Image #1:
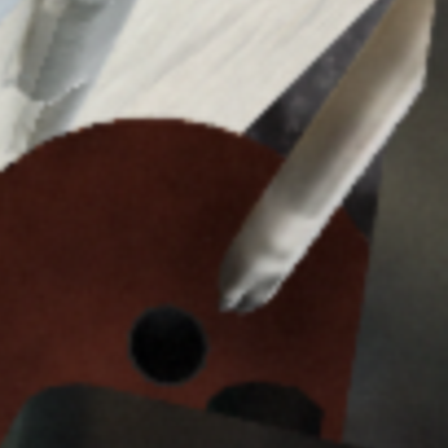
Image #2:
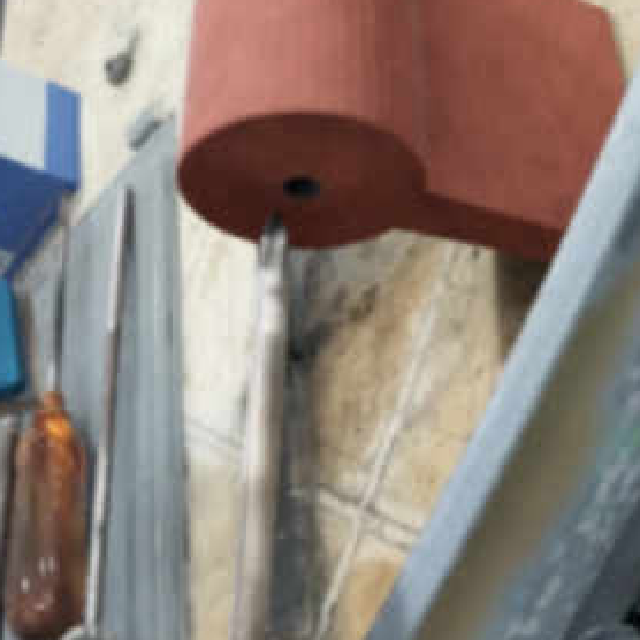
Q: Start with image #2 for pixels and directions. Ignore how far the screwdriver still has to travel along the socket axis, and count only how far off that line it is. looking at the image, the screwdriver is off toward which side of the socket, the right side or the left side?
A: the left side
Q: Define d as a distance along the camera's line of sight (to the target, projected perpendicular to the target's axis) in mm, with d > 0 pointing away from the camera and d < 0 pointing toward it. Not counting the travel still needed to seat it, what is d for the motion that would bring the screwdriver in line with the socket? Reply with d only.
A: -3.1
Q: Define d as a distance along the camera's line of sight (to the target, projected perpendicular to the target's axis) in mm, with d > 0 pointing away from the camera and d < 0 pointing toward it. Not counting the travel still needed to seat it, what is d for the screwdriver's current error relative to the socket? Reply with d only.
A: 3.1
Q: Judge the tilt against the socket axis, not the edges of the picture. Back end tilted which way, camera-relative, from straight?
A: Away from the camera.
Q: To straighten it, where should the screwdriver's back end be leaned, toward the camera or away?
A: It should be leaned toward the camera.
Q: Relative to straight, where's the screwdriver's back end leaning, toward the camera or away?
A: It's leaning away from the camera.
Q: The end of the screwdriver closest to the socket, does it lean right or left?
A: It leans right.
